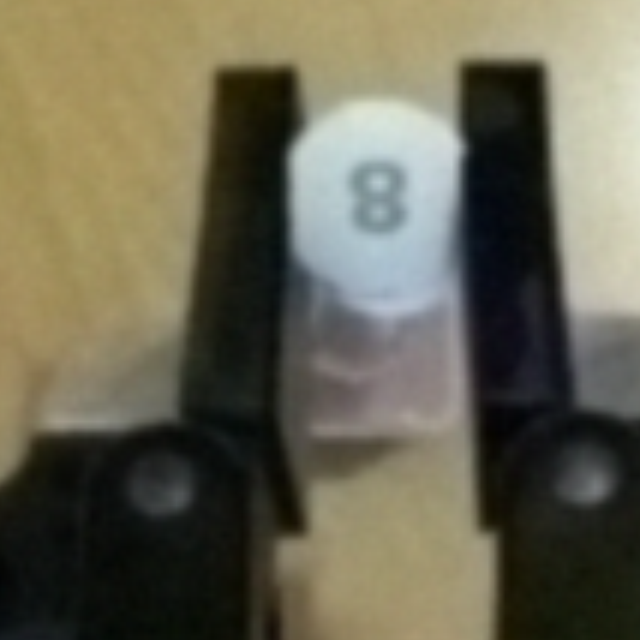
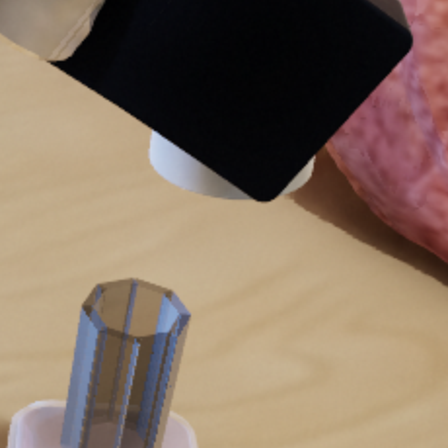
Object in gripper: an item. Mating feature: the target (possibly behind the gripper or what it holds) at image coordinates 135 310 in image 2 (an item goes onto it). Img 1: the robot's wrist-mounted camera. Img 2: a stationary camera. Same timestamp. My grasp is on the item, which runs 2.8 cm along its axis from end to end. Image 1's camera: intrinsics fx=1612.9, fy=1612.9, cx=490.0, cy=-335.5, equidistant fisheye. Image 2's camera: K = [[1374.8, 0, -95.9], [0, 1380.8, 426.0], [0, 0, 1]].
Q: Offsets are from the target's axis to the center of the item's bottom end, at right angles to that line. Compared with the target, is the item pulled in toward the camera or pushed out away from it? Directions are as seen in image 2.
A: Pulled in

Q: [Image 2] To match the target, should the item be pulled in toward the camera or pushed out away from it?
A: Pushed out

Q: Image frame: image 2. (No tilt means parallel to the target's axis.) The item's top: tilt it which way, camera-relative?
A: Toward the camera.

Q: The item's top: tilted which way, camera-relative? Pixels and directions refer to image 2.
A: Away from the camera.

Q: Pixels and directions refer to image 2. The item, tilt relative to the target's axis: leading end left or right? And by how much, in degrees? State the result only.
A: 3° right

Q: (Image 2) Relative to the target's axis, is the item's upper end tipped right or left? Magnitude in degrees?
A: 3° left

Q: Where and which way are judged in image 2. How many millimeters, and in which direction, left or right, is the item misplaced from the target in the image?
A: 7.3 mm, right

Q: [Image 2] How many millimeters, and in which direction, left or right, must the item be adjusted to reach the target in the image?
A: 7.3 mm, left
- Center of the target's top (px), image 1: [355, 315]
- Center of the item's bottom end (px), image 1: [390, 228]
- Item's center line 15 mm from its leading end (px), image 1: [384, 213]
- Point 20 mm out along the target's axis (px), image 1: [356, 300]
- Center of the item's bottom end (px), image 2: [229, 161]
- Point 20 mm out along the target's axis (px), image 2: [160, 171]
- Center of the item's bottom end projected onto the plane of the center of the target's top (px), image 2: [192, 332]
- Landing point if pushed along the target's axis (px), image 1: [384, 255]
